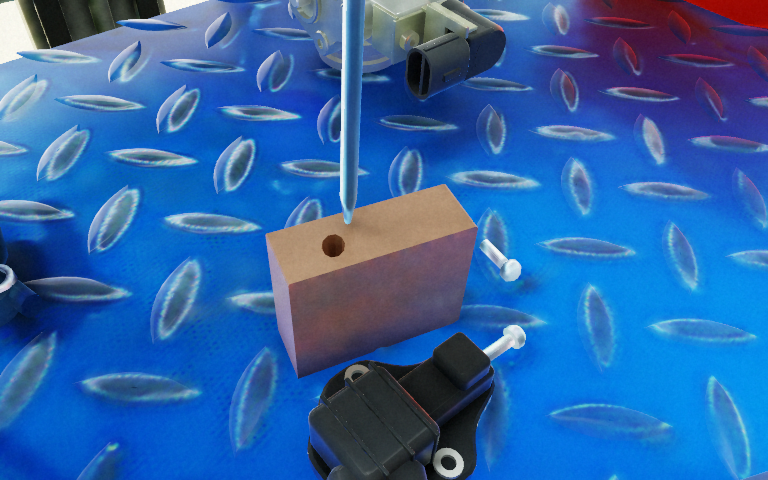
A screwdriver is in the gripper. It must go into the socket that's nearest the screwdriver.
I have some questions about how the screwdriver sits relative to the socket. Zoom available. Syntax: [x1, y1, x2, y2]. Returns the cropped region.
[270, 160, 420, 310]
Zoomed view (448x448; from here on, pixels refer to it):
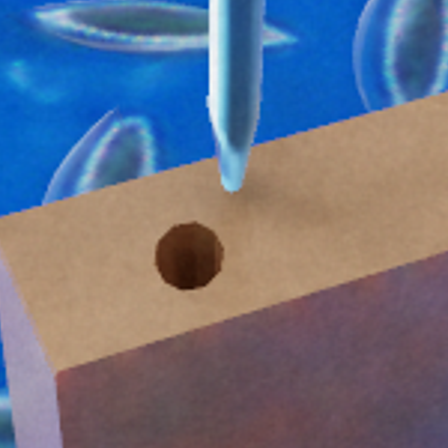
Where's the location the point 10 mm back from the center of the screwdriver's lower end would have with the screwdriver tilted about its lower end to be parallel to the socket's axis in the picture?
[232, 93]
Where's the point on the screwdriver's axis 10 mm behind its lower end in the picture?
[232, 92]
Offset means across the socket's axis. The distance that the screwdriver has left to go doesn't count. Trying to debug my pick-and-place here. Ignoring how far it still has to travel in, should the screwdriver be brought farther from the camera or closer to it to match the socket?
Closer
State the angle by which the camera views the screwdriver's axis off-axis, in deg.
45
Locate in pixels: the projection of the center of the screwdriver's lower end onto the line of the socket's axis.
[189, 254]
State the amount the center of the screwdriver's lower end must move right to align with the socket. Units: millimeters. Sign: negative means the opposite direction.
-3.6
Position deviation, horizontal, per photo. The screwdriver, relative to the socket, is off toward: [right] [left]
Right
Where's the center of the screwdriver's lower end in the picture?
[232, 182]
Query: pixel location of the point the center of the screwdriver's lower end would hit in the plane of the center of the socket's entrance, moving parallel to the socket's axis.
[232, 183]
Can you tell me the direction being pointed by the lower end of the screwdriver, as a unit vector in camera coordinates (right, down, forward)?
[-0.04, 0.69, 0.73]
